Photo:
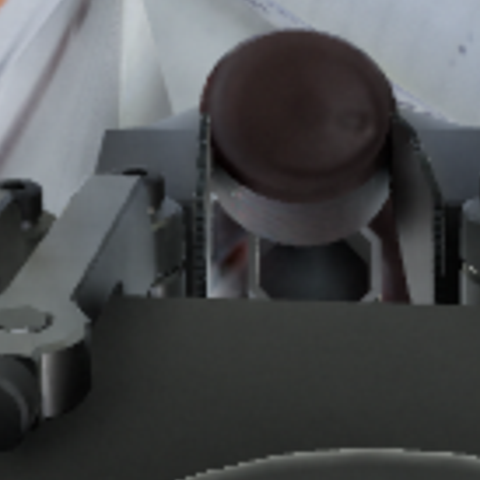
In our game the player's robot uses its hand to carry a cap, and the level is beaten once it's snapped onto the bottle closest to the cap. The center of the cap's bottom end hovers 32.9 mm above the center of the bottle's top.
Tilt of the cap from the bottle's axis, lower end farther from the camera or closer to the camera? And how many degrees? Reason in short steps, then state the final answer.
Lower end at (299, 159)
10 mm back along its center line: (299, 125)
If it were straight, that would be at (298, 133)
The difference has a component of 8.2 px farther from the camera
At about 6.77 px/mm, that's 8.2 / 6.77 = 1.2 mm
Its tail end leans asin(1.2 / 10) = 7° that way, so its lower end points closer to the camera
Answer: 7° closer

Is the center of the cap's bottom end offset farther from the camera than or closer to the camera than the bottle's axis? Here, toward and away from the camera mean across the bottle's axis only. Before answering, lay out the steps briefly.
Lower end at (299, 159), bottle at (314, 263)
Gap along the axis ≈ 32.9 mm
Pushed straight on, it lands at (299, 231)
Its miss has a component of 30.7 px farther from the camera
Scale that way ≈ 6.11 px/mm
Offset = 30.7 / 6.11 = 5.0 mm
Answer: farther

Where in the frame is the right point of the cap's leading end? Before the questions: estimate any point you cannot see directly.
(395, 163)

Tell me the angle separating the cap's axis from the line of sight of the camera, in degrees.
27

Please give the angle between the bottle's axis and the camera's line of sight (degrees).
17
